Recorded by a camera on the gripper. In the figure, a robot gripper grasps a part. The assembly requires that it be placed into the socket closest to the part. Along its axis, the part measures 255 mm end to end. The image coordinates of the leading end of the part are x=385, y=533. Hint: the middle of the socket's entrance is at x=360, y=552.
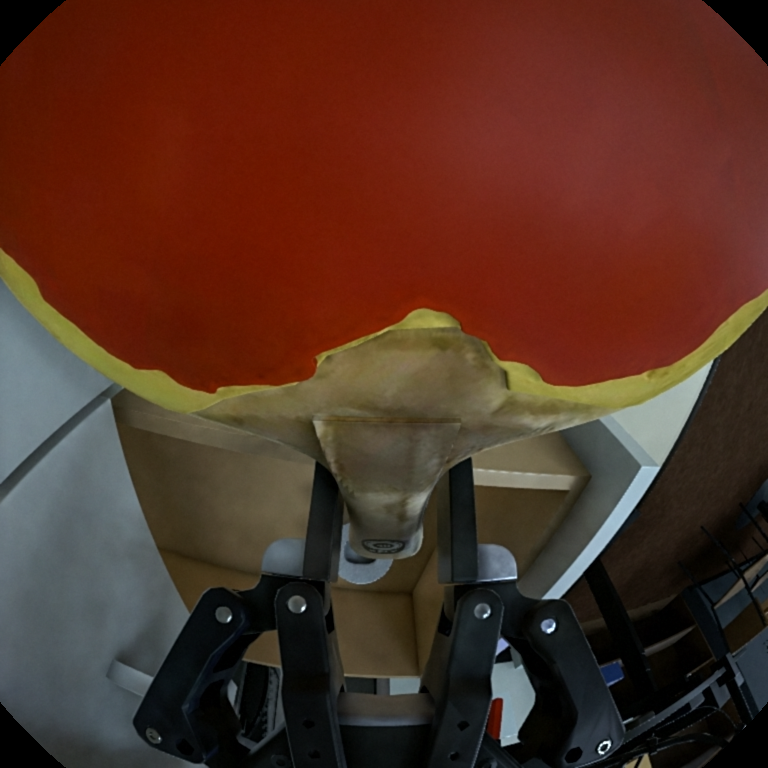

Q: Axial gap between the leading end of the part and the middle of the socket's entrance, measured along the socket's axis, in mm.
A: Unclear from nearly end-on: probably 175 to 211 mm. A side view would settle it.
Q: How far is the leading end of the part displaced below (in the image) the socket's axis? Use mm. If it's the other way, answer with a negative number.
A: -2.4
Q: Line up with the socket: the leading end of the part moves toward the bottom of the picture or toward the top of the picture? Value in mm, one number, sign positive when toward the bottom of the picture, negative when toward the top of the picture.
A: +2.4
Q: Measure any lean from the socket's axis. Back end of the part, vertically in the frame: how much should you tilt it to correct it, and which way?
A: 9°, down
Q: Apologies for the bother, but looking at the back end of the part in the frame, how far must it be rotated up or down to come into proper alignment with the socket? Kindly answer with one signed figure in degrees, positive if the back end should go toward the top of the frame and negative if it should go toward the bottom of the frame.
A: -9°
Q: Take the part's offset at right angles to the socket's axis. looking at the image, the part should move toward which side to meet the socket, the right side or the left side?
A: the left side
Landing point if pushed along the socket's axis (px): x=364, y=549
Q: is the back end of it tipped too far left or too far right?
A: left
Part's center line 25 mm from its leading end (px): x=387, y=518
